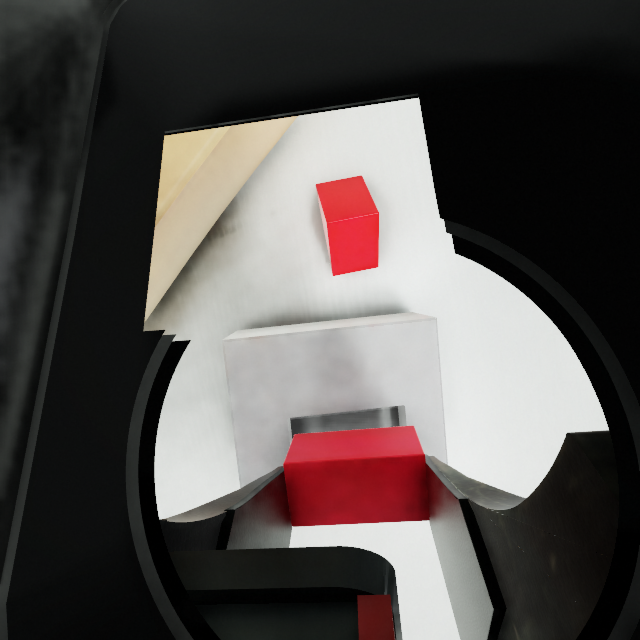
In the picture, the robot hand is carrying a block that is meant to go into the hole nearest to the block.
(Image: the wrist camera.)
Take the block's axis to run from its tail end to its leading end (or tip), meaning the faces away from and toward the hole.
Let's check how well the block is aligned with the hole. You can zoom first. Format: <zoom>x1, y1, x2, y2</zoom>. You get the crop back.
<zoom>240, 330, 470, 560</zoom>
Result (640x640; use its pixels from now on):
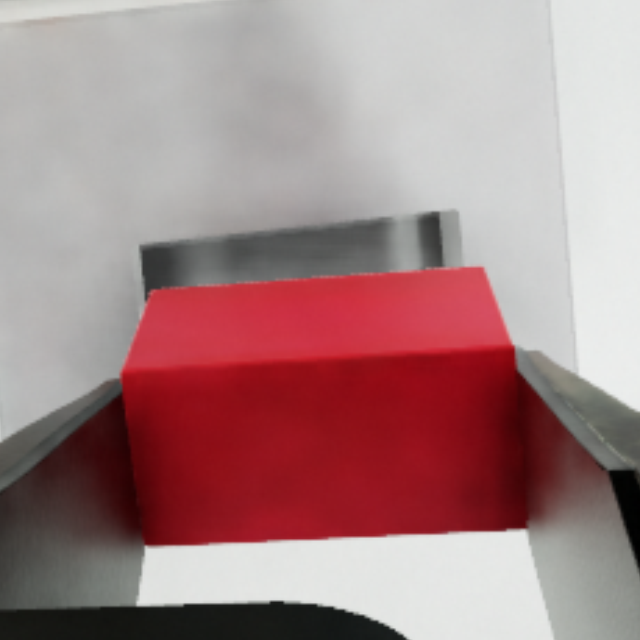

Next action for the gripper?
Swing the block's tail end 8° to the right, pivoting on its leading end. Shift the block 2.2 mm toward the viewer. Then guide it straight in.

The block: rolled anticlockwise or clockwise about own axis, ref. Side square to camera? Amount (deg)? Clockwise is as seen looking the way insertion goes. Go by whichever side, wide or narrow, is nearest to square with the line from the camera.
6° anticlockwise

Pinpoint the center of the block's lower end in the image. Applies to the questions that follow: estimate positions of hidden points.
[323, 354]

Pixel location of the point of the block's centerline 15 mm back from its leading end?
[323, 407]

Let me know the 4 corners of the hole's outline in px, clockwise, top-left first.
[131, 245], [459, 208], [473, 374], [150, 412]

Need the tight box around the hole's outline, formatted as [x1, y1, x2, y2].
[131, 208, 473, 412]

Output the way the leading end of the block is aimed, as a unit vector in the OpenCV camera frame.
[0.09, -0.13, 0.99]

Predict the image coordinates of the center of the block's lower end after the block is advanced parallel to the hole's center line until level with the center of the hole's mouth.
[313, 321]

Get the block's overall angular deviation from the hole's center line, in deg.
8
